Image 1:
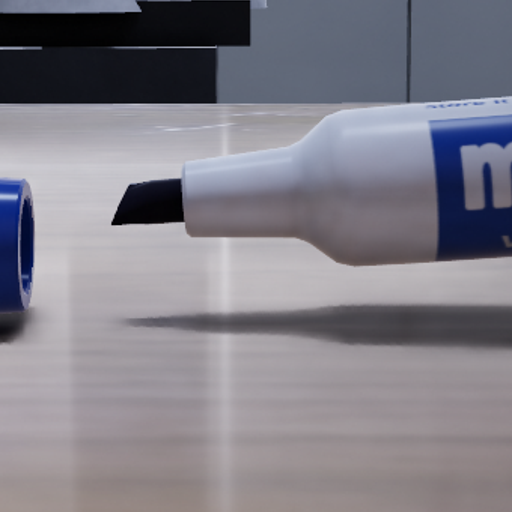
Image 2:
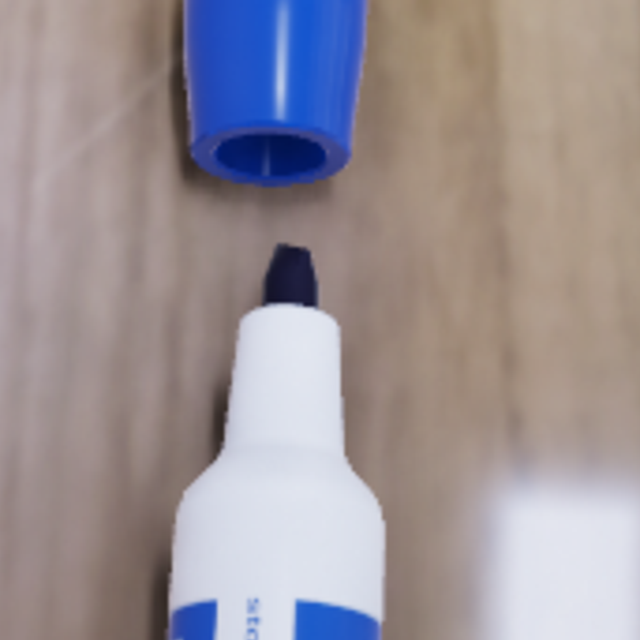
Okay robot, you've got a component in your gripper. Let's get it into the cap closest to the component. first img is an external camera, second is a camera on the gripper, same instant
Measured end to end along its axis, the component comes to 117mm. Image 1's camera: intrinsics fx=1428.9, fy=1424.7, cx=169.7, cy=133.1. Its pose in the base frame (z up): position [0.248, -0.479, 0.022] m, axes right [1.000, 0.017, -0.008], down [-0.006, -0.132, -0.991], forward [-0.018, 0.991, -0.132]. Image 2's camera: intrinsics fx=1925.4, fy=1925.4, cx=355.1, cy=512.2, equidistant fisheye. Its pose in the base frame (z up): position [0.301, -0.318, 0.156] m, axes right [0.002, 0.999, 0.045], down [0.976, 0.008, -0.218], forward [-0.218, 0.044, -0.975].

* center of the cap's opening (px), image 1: (26, 245)
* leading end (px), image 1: (110, 212)
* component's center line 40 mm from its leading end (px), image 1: (460, 187)
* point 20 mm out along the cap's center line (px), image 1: (201, 245)
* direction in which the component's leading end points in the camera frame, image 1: [-1.00, 0.07, 0.07]
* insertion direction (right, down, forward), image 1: [-1.00, 0.00, 0.03]
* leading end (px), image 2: (287, 238)
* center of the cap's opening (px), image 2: (270, 157)
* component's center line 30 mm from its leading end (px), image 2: (271, 554)
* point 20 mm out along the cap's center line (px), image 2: (264, 358)
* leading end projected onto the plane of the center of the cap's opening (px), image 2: (290, 142)
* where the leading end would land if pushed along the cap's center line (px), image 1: (28, 212)

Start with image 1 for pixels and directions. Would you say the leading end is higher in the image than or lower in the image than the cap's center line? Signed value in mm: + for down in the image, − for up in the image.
-3.8

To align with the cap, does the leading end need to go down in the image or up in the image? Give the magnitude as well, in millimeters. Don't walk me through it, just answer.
down, 3.8 mm

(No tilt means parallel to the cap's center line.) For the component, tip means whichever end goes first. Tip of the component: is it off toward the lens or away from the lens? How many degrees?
Away from the lens, 2°

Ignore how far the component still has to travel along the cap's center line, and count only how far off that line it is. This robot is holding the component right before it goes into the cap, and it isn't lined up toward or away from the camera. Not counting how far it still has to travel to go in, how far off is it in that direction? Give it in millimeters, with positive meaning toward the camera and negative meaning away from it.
-1.1 mm

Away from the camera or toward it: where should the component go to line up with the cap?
Toward it

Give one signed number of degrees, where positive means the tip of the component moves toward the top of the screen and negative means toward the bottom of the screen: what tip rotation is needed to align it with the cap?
4
